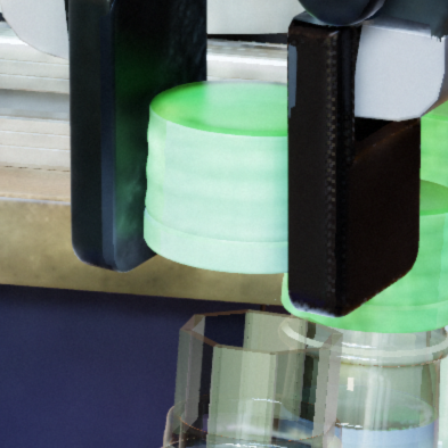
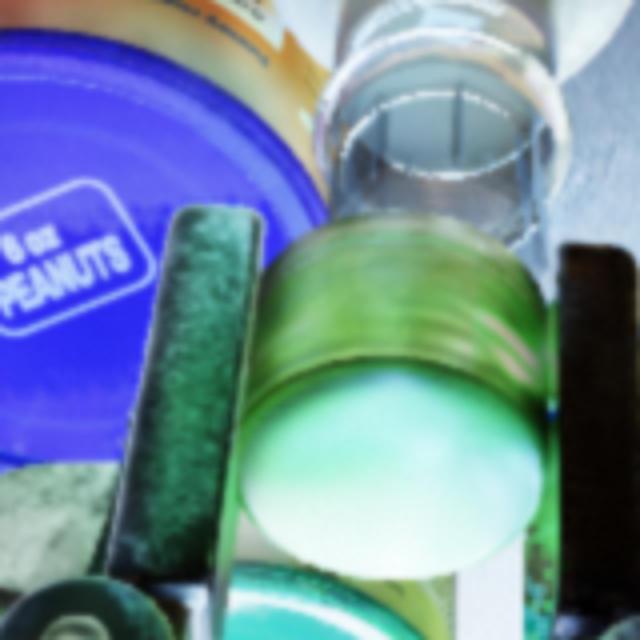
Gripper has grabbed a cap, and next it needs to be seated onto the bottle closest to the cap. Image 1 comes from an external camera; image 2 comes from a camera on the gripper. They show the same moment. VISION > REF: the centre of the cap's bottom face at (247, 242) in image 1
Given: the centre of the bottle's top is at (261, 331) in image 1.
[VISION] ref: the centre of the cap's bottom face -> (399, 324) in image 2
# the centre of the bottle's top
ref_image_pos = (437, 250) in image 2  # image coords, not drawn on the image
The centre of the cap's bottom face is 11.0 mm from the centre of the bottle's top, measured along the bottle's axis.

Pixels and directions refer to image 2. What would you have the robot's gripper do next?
Swing the cap's back end 4° toward the camera, pivoting on its leading end. Shift the cap 3.0 mm right. Then slide it straight on.
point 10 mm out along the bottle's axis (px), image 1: (268, 254)
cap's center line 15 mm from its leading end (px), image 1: (252, 126)
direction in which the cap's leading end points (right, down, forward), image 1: [-0.06, 0.95, 0.32]
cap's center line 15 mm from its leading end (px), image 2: (390, 452)
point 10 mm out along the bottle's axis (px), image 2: (434, 318)
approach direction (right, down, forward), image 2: [-0.01, -0.54, 0.84]
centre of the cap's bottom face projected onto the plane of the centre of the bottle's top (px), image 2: (404, 249)
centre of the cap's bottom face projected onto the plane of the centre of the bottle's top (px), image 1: (240, 327)

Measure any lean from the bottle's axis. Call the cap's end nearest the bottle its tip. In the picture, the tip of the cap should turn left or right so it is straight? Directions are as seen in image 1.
left

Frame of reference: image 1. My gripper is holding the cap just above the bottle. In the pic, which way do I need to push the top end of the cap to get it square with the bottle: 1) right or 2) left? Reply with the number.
1
